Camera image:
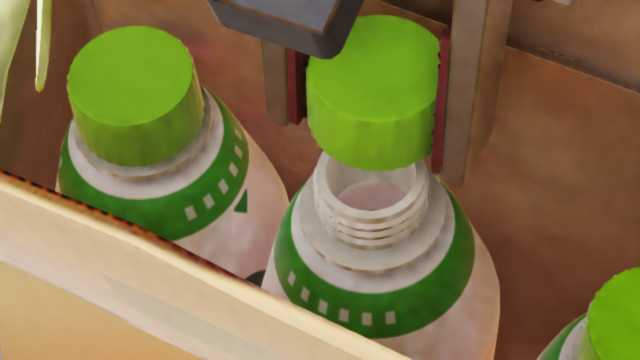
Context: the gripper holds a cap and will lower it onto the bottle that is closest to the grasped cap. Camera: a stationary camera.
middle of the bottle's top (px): (370, 172)
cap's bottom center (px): (378, 114)
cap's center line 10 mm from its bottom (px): (378, 85)
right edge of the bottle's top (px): (425, 169)
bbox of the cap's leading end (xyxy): [307, 60, 449, 171]
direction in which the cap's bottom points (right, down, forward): [0.04, 0.59, 0.81]
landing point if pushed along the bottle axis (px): (380, 152)
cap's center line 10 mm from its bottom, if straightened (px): (377, 86)
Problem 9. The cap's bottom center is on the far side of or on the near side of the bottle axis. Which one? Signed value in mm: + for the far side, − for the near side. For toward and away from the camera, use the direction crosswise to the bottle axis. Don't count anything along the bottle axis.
+5.2
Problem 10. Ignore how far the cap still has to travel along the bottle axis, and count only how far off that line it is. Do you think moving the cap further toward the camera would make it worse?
No
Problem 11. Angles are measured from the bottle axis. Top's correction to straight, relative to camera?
3° toward the camera.
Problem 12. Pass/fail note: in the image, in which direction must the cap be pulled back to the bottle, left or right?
Left
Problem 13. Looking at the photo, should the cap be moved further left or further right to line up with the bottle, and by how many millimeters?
Further left, 2.4 mm
